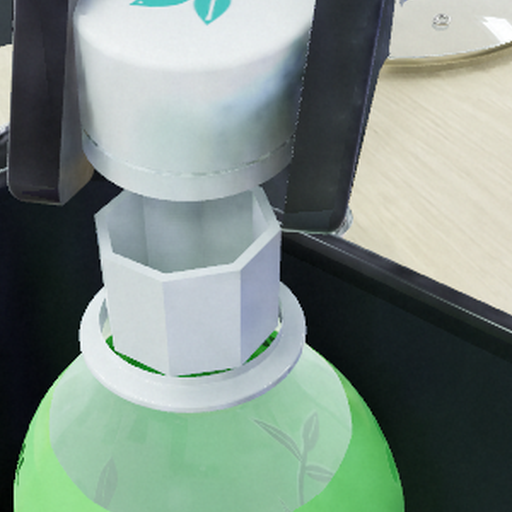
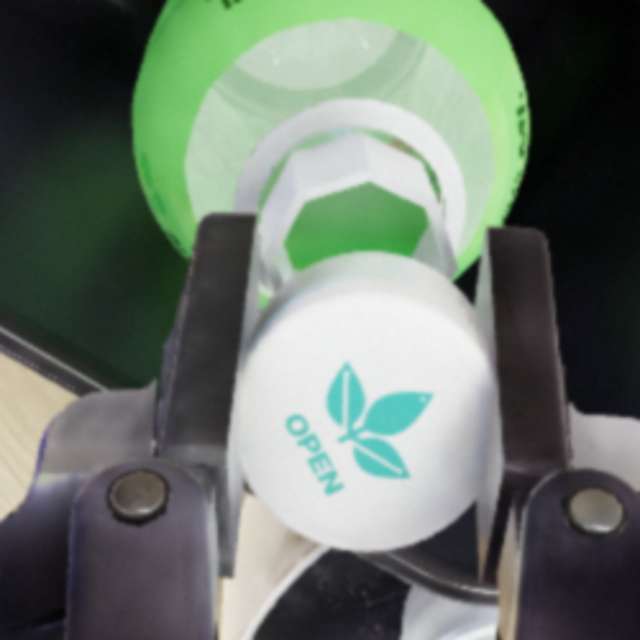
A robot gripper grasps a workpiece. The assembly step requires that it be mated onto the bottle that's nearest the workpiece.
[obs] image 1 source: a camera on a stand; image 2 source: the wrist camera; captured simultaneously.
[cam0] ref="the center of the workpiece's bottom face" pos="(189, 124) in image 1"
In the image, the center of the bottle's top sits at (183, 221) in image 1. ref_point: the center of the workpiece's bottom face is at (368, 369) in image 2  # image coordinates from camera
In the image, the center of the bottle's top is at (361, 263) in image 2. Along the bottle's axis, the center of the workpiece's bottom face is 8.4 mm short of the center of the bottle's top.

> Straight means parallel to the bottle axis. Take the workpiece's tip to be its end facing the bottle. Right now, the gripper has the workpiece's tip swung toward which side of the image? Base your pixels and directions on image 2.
Right
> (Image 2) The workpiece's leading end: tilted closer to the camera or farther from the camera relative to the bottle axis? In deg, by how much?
Farther, 10°
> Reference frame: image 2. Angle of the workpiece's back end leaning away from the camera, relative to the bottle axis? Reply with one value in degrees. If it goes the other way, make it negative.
-10
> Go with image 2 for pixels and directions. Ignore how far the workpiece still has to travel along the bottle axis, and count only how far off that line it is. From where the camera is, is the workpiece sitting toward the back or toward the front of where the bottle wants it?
back
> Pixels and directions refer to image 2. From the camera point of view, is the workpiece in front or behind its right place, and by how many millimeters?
Behind, 10.5 mm
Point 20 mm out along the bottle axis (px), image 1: (176, 86)
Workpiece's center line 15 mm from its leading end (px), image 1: (192, 29)
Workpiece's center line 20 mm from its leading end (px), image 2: (368, 424)
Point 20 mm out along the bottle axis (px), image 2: (375, 329)
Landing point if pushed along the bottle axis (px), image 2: (362, 340)
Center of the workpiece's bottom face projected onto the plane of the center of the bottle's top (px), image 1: (192, 175)
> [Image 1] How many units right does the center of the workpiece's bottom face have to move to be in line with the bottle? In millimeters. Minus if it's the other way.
-1.4
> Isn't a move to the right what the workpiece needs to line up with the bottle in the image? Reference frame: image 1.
No
